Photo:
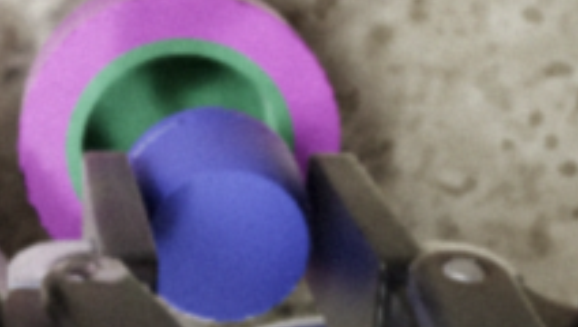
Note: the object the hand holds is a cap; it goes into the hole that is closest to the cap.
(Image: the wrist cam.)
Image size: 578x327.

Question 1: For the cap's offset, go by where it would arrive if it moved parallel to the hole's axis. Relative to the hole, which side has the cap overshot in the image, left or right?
Right

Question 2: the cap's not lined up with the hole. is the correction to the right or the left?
to the left

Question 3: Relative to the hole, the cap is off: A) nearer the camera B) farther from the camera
B

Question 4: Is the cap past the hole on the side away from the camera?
Yes

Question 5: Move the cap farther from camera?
No
